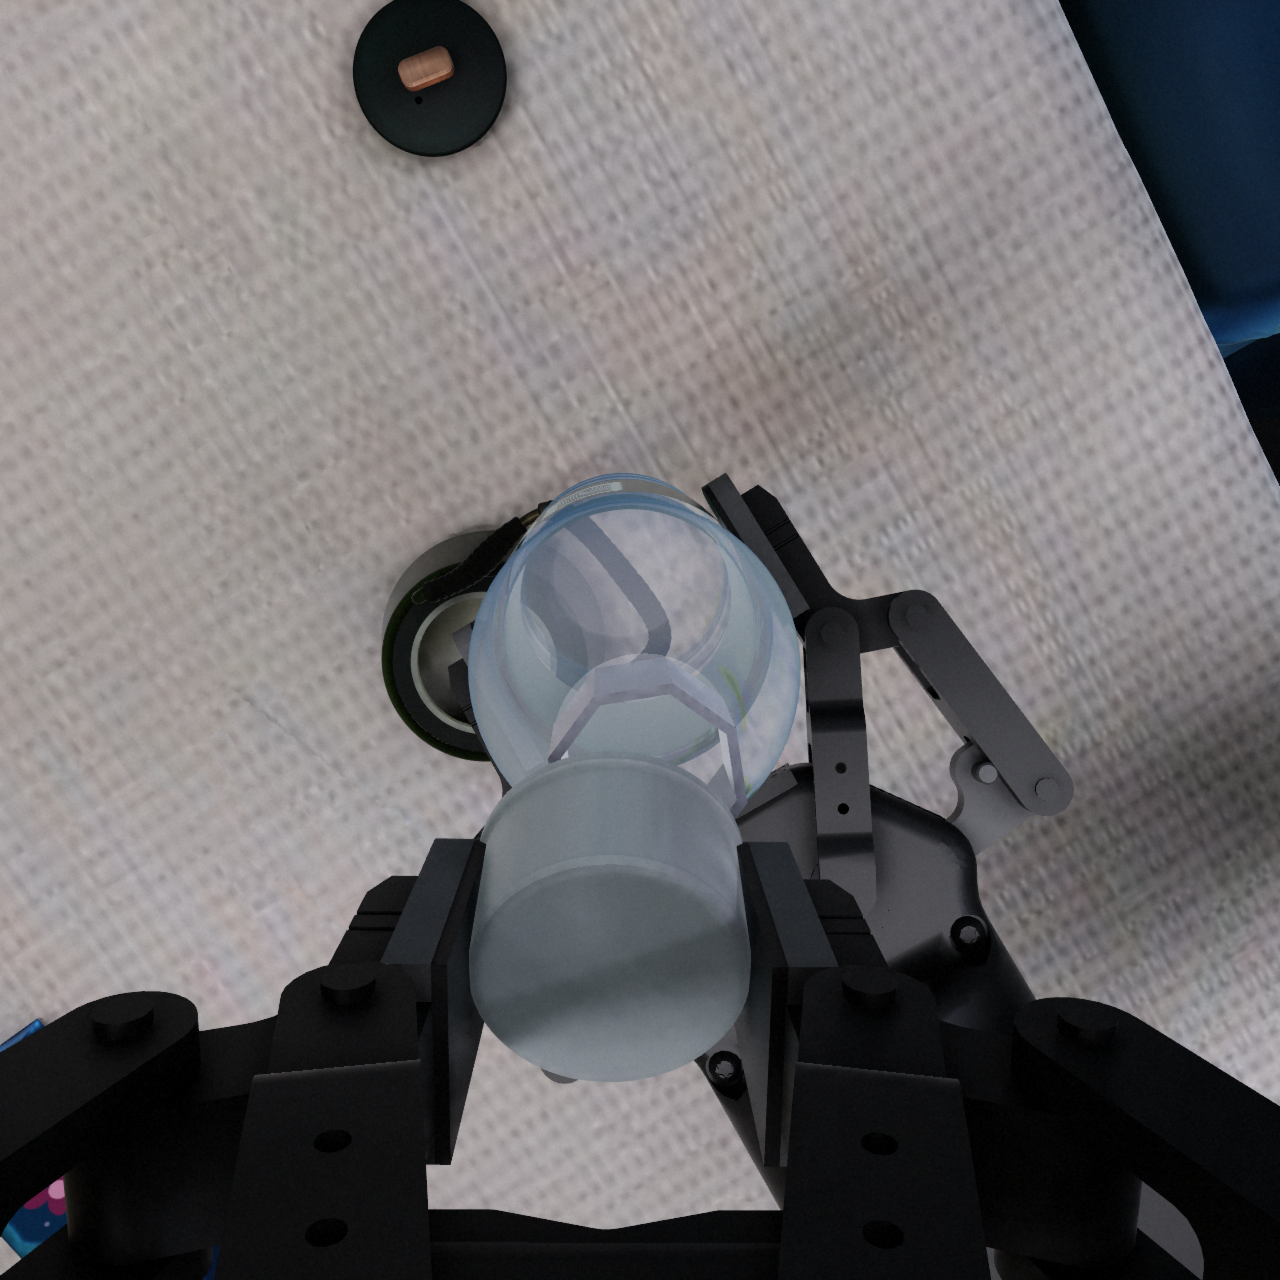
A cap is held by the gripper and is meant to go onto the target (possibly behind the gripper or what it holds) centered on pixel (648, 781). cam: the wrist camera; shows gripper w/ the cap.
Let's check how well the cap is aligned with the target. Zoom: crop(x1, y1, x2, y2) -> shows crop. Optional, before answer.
crop(340, 550, 890, 1100)
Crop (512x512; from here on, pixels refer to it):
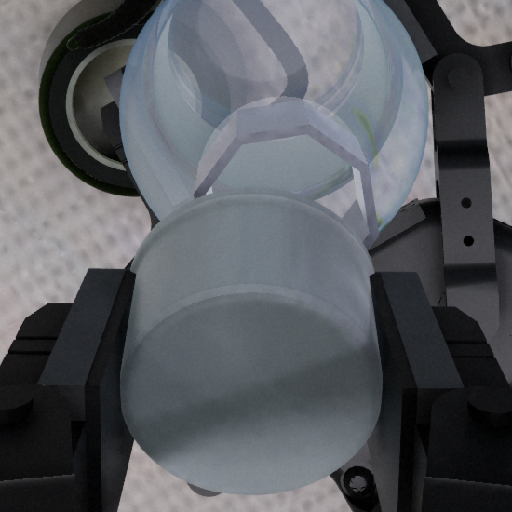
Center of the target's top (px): (286, 215)
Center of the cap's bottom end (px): (252, 293)
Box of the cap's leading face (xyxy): [128, 186, 376, 390]
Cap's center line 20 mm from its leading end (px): (251, 392)
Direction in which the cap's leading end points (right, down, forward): [-0.01, -0.43, 0.90]
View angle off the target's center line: 18 deg
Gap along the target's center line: 8 mm
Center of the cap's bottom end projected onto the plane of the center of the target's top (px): (252, 273)
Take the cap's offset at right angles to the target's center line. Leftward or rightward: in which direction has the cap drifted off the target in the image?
Leftward
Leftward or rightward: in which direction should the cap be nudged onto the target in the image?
Rightward
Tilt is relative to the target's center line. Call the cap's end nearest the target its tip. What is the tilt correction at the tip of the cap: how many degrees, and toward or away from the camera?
14° away from the camera
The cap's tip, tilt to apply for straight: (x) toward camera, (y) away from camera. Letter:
y
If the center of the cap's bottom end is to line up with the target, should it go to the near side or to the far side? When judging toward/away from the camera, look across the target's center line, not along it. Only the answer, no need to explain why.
Near side
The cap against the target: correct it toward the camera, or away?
toward the camera
